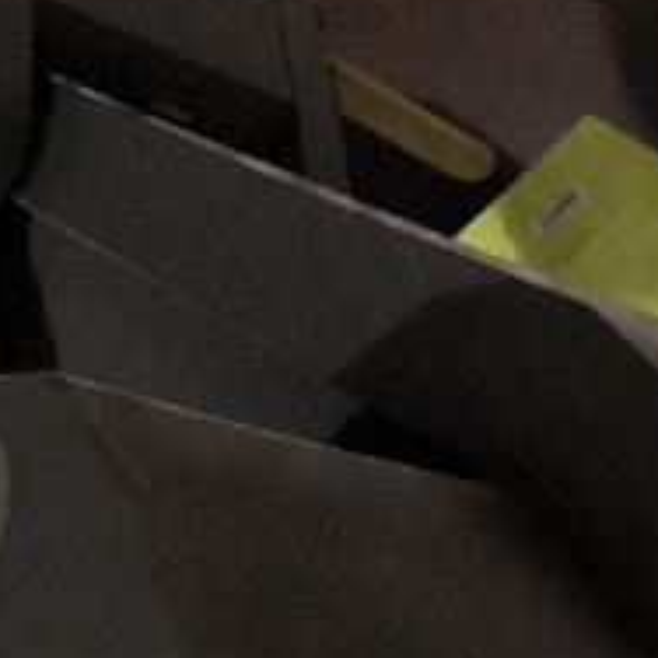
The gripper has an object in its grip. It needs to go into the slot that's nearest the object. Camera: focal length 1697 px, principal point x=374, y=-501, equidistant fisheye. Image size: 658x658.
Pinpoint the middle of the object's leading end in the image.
x=487, y=171

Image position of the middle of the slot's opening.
x=558, y=209

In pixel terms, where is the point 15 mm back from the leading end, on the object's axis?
x=385, y=112

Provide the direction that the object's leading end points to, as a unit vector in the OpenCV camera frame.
[0.78, 0.59, 0.21]

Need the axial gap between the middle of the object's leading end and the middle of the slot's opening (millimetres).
12.4 mm

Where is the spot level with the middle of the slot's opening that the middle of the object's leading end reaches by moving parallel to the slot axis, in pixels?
x=558, y=209

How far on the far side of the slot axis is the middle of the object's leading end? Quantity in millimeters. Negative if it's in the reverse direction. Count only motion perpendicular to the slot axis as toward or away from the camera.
0.0

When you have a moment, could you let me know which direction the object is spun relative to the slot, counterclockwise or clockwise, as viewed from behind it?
Clockwise

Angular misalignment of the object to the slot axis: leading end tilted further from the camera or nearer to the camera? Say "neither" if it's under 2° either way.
Nearer

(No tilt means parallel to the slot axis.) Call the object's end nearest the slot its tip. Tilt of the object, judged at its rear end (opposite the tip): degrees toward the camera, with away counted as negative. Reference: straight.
-10°

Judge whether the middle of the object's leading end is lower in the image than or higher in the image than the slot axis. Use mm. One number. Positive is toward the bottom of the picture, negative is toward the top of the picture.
-0.1

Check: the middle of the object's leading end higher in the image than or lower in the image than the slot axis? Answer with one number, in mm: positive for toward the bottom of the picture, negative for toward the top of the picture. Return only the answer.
-0.1
